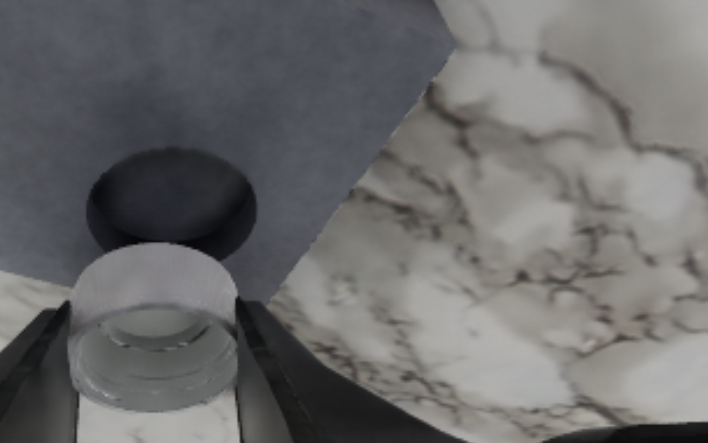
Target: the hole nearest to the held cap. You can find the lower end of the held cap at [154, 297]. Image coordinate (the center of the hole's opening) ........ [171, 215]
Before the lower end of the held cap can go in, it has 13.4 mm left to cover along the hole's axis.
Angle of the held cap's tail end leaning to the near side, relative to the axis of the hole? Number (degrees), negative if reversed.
0
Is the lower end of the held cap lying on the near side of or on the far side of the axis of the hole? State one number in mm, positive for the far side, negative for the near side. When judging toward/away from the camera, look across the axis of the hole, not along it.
8
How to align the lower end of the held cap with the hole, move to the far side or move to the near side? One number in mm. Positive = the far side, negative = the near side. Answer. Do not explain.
-8
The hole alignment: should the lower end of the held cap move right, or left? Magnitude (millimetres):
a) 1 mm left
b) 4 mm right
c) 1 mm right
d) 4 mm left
b
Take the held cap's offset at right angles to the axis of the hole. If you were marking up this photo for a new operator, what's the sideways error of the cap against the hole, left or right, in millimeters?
Left, 4 mm
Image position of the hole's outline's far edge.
[172, 273]
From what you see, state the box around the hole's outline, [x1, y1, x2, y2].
[86, 148, 257, 273]
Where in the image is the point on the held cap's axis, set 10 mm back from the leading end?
[155, 341]
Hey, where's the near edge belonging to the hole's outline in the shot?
[171, 147]
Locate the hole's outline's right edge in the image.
[257, 212]
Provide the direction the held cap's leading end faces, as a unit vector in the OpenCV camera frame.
[-0.05, -0.68, 0.73]
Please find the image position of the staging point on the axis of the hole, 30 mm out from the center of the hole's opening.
[176, 343]
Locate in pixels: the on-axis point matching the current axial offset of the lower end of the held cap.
[173, 267]
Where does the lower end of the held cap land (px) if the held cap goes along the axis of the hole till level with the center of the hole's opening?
[153, 244]
